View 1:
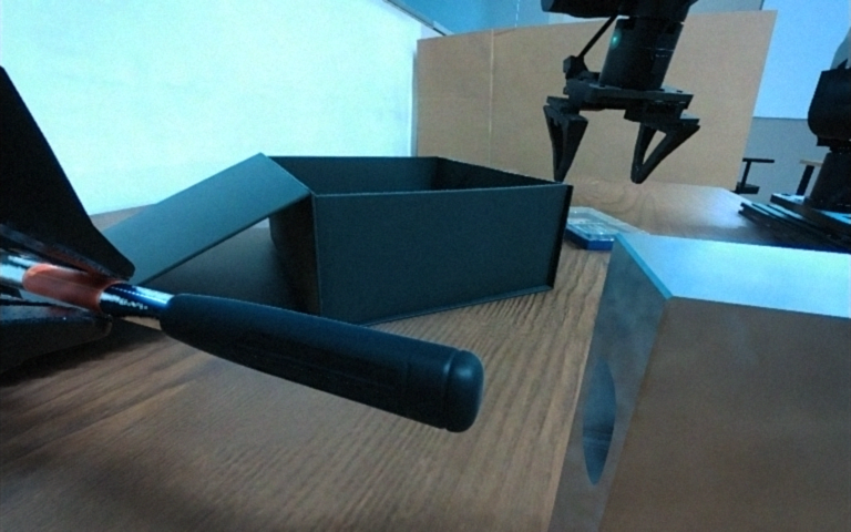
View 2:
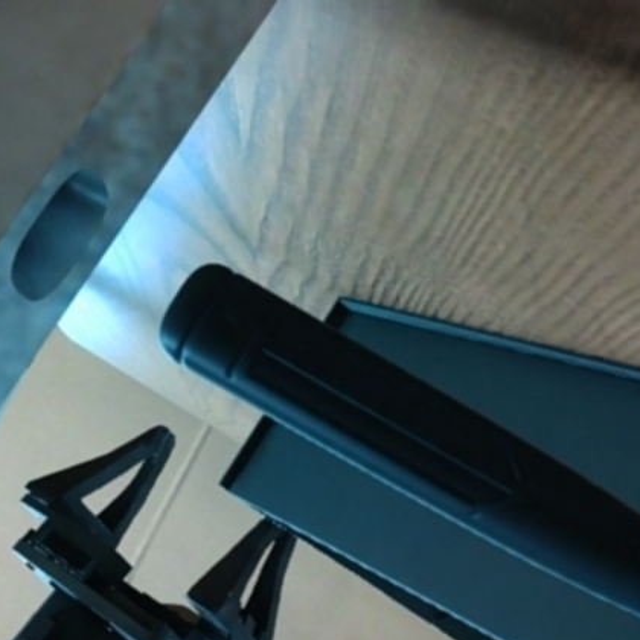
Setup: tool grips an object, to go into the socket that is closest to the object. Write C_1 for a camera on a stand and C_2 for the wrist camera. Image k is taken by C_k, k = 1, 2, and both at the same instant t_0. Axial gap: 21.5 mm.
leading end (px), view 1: (481, 396)
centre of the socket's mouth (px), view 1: (597, 418)
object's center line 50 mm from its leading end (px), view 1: (274, 341)
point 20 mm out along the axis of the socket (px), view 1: (488, 398)
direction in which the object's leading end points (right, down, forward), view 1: [0.93, 0.15, -0.32]
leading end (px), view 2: (176, 300)
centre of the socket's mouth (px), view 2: (61, 235)
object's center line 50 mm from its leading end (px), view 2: (471, 469)
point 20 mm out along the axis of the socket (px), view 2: (167, 295)
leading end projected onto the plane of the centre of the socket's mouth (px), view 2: (62, 236)
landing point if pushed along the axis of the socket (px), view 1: (596, 417)
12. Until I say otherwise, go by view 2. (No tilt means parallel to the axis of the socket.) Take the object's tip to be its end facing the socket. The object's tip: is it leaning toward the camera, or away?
toward
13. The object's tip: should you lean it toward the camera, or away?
away
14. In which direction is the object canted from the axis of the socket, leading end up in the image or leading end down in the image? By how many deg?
0 degrees
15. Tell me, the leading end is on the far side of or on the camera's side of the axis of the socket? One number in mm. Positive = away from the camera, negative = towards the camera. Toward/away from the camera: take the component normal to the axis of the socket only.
0.4
